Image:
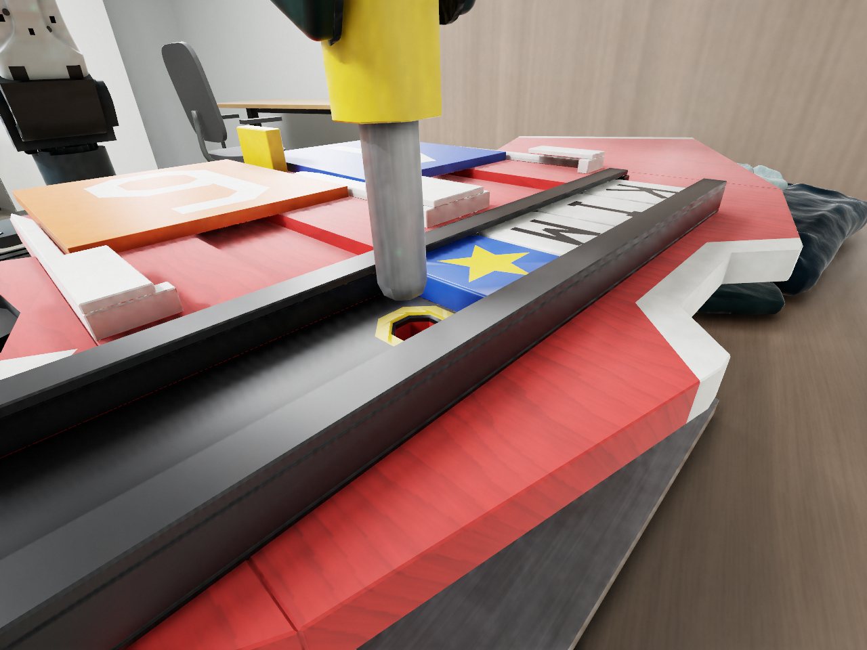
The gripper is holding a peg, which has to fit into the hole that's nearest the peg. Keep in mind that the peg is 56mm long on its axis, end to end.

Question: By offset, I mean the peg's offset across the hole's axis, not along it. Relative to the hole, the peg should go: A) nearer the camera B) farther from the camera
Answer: B
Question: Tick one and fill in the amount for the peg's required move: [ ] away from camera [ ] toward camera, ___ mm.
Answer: Away from camera, 6.0 mm
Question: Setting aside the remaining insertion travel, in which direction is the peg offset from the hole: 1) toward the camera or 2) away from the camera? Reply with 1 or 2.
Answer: 1
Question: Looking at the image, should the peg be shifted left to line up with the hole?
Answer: No
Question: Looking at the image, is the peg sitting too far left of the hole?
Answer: Yes
